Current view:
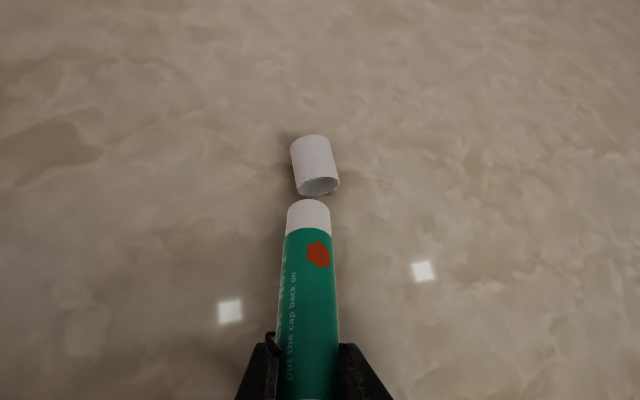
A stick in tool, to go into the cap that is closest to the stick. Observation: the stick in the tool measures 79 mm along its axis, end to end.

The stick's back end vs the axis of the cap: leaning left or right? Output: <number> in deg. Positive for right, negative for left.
-8
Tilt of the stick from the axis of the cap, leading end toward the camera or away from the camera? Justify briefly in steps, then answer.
If it were straight, the stick would be seen about 71° from end-on
It's seen about 46° from end-on
Its back end leans 71 - 46 = 25° toward the camera, so its leading end points away from the camera
So: away
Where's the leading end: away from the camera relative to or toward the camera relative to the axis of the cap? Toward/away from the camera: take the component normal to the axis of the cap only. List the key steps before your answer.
Leading end at [308, 213], cap at [318, 186]
Gap along the axis ≈ 12.8 mm
Pushed straight in, it lands at [303, 186]
Its miss has a component of 2.9 px toward the camera
Scale that way ≈ 0.93 px/mm
Offset = 2.9 / 0.93 = 3.1 mm
So: toward
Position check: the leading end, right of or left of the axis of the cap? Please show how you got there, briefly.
Leading end at [308, 213], cap at [318, 186]
Gap along the axis ≈ 12.8 mm
Pushed straight in, it lands at [303, 186]
Its miss has a component of 14.8 px left
Scale that way ≈ 2.25 px/mm
Offset = 14.8 / 2.25 = 6.6 mm
So: left
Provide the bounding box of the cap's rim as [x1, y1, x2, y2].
[298, 176, 338, 195]
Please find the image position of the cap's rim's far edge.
[319, 194]
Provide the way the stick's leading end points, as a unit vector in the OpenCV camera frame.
[-0.02, -0.69, 0.72]
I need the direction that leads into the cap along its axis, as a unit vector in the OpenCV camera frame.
[-0.20, -0.91, 0.37]
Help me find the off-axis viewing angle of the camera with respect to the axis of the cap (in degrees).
66°
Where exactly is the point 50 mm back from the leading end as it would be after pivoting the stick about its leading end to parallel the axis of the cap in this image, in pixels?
[333, 341]
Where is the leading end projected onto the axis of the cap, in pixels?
[324, 212]
